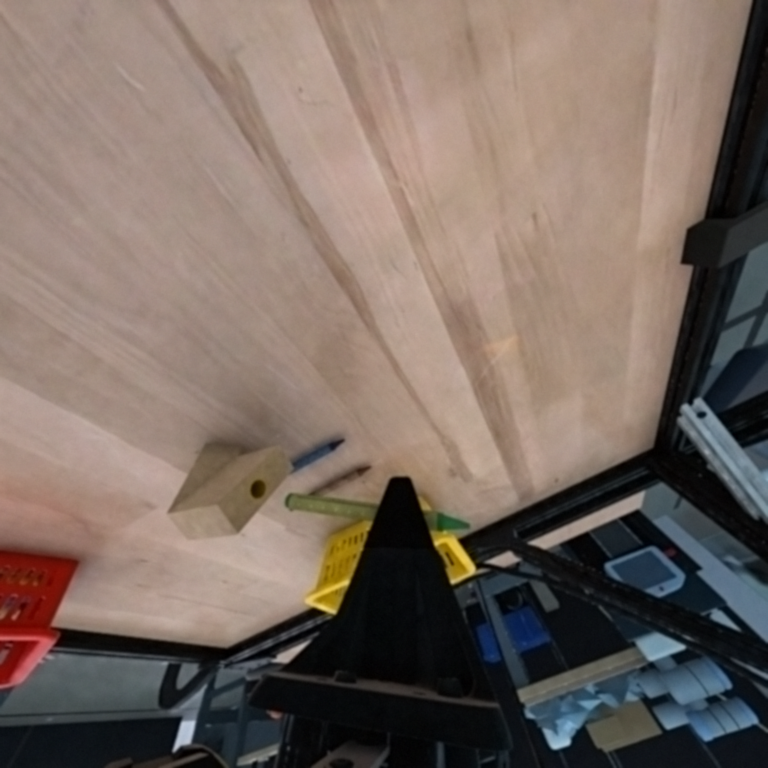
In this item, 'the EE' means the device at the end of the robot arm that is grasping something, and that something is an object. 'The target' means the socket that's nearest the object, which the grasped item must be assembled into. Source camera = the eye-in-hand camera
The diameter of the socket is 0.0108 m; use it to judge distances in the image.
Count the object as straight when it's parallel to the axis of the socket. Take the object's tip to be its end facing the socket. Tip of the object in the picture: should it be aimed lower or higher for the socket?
lower
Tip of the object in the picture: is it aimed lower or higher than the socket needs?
higher
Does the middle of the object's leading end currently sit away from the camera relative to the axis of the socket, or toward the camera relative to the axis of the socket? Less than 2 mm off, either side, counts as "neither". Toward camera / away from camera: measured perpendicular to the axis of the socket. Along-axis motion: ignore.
Toward
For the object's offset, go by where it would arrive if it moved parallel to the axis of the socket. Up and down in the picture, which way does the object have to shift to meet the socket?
Up
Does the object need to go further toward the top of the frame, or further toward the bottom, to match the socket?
Further toward the top
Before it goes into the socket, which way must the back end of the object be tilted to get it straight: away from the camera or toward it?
The back end must be tilted 9° toward the camera.
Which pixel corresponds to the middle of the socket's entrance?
x=258, y=489
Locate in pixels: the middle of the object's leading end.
x=288, y=500
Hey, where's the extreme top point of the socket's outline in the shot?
x=258, y=479
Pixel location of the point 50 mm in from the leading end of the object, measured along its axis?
x=377, y=513
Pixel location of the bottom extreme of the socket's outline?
x=258, y=498
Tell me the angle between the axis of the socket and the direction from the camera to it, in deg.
39°
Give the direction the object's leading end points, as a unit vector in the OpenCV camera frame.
[-0.96, 0.02, 0.29]
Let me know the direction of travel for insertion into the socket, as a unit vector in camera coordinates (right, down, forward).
[-0.88, 0.29, 0.36]
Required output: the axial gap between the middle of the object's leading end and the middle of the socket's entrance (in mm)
29 mm
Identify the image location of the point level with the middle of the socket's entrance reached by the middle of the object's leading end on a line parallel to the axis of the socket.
x=251, y=506
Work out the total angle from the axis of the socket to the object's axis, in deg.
17°
